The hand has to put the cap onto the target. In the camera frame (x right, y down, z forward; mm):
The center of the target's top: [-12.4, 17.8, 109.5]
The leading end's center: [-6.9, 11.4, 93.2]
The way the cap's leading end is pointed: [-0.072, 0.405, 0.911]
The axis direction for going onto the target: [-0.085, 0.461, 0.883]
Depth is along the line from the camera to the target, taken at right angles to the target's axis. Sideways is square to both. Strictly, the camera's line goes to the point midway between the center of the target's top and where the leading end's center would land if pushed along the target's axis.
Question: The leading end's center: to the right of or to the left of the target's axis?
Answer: Right
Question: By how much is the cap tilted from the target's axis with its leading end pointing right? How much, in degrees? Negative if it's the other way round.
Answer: 1
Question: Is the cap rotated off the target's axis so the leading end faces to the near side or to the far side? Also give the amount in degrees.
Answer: 4° to the far side
